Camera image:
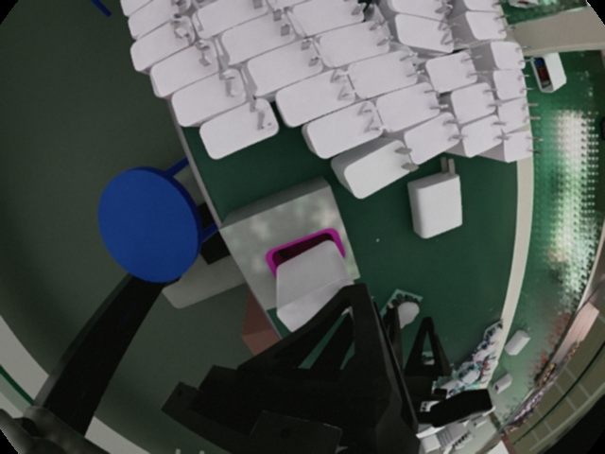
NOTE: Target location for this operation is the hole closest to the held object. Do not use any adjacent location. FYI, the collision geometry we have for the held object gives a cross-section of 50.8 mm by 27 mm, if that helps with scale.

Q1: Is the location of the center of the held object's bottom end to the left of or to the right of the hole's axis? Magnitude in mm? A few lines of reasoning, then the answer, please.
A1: Leading end at (310, 265), hole at (305, 256)
Gap along the axis ≈ 7.2 mm
Pushed straight in, it lands at (309, 261)
Its miss has a component of 2.7 px to the right
Scale that way ≈ 1.24 px/mm
Offset = 2.7 / 1.24 = 2.2 mm
Final answer: right, 2.2 mm

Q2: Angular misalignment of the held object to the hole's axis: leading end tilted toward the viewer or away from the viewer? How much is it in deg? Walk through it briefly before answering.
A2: If it were straight, the held object would be seen about 31° from end-on
It's seen about 32° from end-on
Its back end leans 32 - 31 = 1° away from the viewer, so its leading end points toward the viewer
Final answer: toward, 1°

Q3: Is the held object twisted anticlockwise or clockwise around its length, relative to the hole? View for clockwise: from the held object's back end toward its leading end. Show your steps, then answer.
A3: Across its leading end, its midline runs from (282, 279) to (339, 250)
Matched to the hole, that would run from (280, 276) to (340, 254)
So it's rolled about 8° anticlockwise
Final answer: anticlockwise

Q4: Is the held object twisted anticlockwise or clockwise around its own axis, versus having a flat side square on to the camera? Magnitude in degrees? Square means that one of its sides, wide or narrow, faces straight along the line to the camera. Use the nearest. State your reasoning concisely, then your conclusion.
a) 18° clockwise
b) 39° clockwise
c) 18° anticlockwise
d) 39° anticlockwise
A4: Across its leading end, its midline runs from (282, 279) to (339, 250)
Square to the camera, that would run from (278, 272) to (341, 258)
So it's rolled about 18° anticlockwise
Final answer: c

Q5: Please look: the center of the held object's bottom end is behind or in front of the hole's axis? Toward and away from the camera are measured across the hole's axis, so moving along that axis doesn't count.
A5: behind

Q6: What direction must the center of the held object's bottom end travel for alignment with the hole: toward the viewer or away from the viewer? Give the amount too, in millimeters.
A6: toward, 5.0 mm

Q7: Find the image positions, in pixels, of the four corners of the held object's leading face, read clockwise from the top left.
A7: (273, 267), (331, 237), (346, 263), (291, 291)

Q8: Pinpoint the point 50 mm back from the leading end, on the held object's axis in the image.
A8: (319, 307)

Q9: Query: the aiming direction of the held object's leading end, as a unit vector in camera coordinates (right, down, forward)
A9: [-0.08, -0.38, 0.92]

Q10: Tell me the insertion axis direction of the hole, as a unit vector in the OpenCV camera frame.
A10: [-0.07, -0.37, 0.93]

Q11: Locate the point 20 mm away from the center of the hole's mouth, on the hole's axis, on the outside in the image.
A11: (308, 269)

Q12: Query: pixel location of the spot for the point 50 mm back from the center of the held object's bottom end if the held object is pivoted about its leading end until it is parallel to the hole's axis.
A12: (318, 306)

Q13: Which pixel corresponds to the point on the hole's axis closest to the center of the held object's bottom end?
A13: (306, 261)
